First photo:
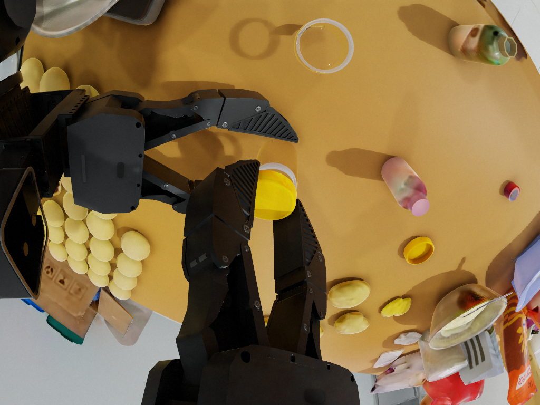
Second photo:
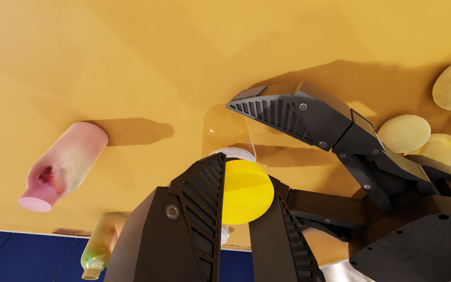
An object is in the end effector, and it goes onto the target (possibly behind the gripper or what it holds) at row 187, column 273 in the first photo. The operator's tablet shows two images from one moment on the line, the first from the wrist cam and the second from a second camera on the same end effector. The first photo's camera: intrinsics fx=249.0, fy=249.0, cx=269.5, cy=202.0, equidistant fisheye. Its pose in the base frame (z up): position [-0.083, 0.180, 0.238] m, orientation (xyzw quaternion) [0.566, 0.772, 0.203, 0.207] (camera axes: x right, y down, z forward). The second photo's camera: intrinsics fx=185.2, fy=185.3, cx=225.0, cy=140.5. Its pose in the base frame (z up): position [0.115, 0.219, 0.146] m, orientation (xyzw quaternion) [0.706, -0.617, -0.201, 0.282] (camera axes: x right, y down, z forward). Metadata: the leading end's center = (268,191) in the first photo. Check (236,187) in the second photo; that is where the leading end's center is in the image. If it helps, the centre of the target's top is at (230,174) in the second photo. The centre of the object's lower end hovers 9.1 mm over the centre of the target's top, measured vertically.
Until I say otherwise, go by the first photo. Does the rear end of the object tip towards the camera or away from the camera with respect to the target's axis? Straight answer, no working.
Away

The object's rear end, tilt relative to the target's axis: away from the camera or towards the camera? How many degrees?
Away, 14 deg

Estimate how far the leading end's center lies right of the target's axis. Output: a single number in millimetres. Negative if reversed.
-3.1

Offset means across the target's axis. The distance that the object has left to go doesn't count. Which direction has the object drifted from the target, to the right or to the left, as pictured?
It has drifted to the left.
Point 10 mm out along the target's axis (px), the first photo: (271,194)
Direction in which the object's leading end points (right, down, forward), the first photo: [0.16, -0.72, 0.68]
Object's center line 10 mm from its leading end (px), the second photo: (238,198)
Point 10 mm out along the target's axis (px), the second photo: (231,187)
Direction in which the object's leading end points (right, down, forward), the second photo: [-0.11, -0.45, 0.89]
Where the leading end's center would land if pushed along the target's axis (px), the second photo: (234,176)
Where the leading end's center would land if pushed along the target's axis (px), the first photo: (269,185)
